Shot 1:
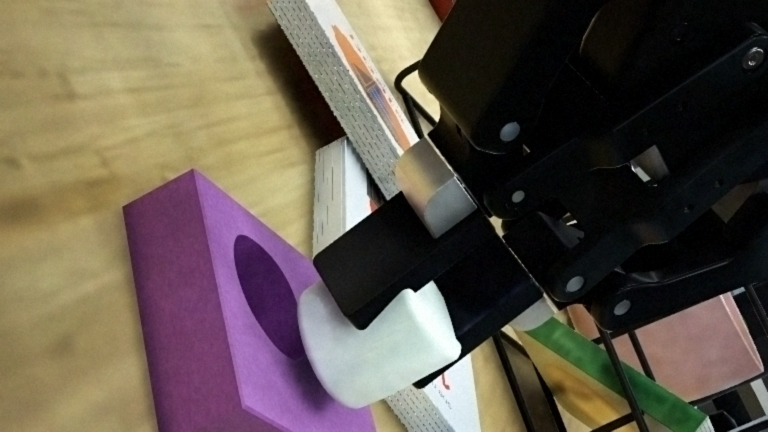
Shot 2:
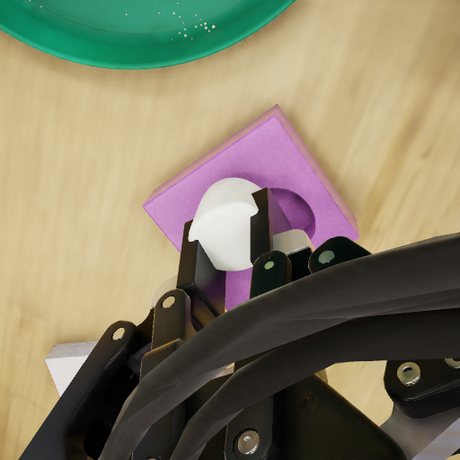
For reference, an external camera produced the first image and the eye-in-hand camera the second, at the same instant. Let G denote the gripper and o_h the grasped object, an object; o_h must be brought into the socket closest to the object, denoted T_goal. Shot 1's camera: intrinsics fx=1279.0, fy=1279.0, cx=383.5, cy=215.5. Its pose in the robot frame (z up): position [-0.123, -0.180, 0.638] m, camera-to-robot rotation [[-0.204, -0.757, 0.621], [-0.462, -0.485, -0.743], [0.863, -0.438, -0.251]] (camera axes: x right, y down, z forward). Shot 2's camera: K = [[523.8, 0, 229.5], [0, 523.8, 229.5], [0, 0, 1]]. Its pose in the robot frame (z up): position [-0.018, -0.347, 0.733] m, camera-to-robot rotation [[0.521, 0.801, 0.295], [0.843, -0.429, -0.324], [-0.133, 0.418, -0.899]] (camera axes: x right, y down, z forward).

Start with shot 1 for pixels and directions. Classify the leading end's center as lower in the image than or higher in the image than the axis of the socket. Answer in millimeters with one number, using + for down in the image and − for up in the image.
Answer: 17.3
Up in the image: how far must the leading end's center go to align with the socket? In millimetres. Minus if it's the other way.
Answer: 17.3
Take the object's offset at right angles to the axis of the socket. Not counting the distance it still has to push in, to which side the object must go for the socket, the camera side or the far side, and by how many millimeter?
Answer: To the far side, 1.8 mm.
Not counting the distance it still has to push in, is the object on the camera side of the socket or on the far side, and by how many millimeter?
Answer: On the camera side, 1.8 mm.
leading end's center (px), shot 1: (322, 353)
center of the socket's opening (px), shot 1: (270, 296)
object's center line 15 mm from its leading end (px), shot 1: (379, 326)
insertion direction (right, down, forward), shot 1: [-0.86, 0.44, 0.25]
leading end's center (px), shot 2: (239, 207)
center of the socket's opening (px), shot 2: (277, 221)
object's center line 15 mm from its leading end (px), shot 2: (234, 222)
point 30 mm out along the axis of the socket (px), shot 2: (273, 254)
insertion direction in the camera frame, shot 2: [0.13, -0.42, 0.90]
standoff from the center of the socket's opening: 6.1 mm
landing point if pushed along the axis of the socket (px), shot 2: (241, 202)
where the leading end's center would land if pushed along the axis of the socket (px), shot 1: (300, 364)
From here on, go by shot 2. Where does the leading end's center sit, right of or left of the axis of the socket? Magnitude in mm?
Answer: 16.6 mm left
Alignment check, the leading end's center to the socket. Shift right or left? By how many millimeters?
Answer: 16.6 mm right
